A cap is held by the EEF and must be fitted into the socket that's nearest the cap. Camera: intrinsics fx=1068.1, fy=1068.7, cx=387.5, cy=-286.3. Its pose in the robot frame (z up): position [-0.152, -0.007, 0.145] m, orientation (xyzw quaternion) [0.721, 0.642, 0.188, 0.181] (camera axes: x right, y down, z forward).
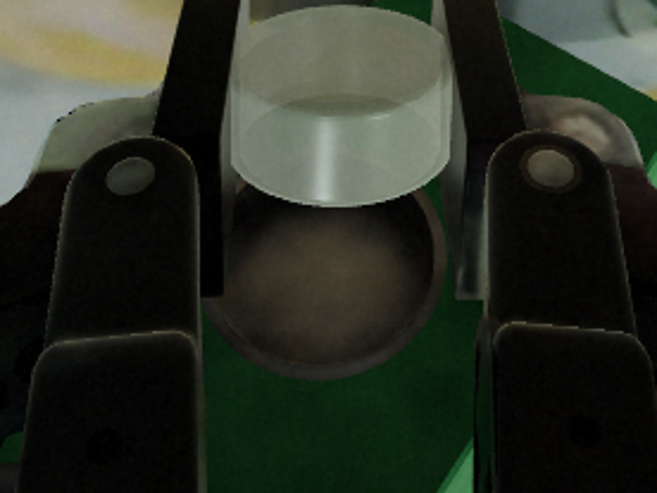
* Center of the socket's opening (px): (322, 250)
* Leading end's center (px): (340, 143)
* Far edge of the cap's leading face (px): (337, 87)
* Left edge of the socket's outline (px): (209, 255)
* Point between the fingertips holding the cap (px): (340, 16)
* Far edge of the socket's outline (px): (321, 154)
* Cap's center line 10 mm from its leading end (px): (340, 65)
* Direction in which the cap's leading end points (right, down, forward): [-0.01, 0.99, 0.14]
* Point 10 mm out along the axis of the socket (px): (321, 204)
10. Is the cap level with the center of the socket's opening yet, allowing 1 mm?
No
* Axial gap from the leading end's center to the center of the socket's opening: 28 mm
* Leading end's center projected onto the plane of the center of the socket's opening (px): (341, 278)
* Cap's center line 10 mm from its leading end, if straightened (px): (340, 86)
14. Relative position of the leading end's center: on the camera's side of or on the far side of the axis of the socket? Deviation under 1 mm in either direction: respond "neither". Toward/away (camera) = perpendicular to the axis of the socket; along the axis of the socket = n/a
Camera's side
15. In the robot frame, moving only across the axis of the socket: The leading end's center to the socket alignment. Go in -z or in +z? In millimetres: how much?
-z, 4 mm
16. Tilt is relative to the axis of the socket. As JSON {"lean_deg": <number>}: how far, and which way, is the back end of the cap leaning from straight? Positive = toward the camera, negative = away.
{"lean_deg": -22}
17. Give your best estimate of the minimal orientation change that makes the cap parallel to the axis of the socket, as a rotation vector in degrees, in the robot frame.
[3, 22, 0]
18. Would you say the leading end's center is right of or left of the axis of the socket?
Right
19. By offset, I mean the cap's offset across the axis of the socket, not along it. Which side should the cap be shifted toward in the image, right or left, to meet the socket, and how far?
Left, 3 mm
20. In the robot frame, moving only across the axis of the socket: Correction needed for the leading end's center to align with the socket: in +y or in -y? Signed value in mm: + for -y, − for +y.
3
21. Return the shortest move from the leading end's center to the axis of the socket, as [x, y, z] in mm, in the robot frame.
[-0.3, -2.6, -4.1]
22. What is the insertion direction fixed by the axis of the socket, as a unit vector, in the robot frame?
[0.99, -0.12, 0.00]
